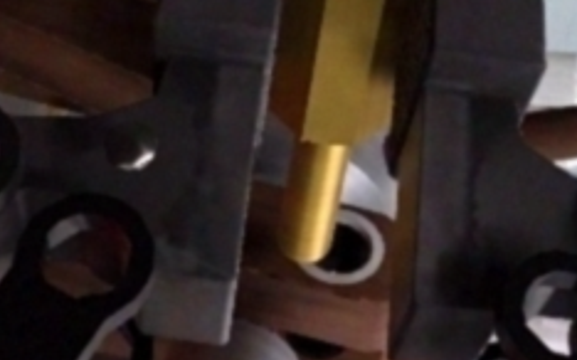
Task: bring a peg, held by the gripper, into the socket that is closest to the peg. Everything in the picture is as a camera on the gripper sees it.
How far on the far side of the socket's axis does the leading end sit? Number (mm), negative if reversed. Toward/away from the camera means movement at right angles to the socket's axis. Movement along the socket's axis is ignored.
-3.2
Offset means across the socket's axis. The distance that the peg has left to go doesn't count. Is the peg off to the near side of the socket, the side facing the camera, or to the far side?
near
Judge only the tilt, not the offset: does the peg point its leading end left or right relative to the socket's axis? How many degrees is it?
1° left
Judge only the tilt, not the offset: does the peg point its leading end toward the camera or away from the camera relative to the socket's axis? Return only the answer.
away
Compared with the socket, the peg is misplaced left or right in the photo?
Left
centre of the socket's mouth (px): [337, 245]
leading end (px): [303, 245]
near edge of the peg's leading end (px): [299, 267]
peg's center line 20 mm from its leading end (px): [330, 100]
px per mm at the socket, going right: 10.4
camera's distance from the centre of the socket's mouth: 13.1 cm
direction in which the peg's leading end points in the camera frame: [-0.16, 0.73, 0.67]
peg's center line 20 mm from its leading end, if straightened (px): [326, 95]
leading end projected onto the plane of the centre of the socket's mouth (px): [299, 266]
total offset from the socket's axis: 4.5 mm
